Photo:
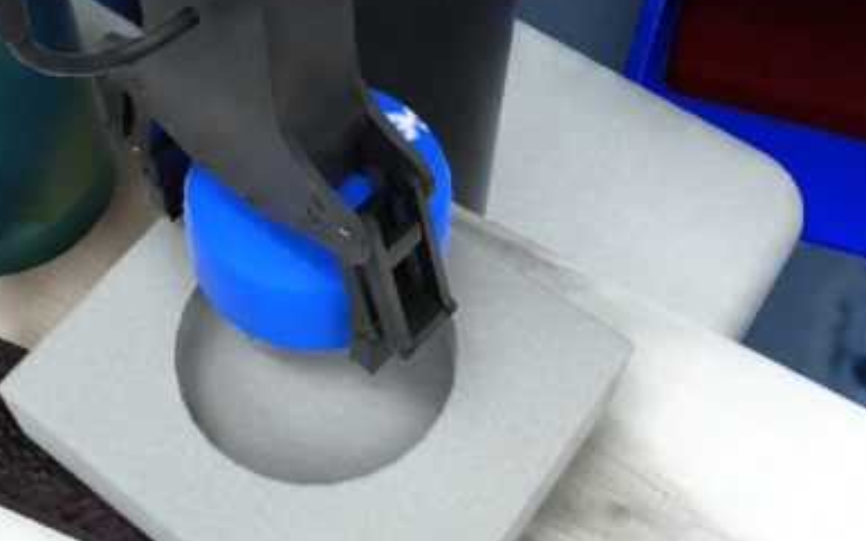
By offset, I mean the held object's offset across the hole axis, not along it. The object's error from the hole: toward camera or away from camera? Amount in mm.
Away from camera, 32.2 mm.
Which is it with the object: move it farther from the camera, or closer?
Move it closer to the camera, 32.2 mm.
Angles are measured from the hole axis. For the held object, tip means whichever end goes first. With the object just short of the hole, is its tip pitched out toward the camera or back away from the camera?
Out toward the camera
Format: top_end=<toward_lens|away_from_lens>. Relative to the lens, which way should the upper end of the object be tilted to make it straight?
top_end=toward_lens
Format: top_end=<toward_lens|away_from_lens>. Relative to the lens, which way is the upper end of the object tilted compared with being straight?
top_end=away_from_lens
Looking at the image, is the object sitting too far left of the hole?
No
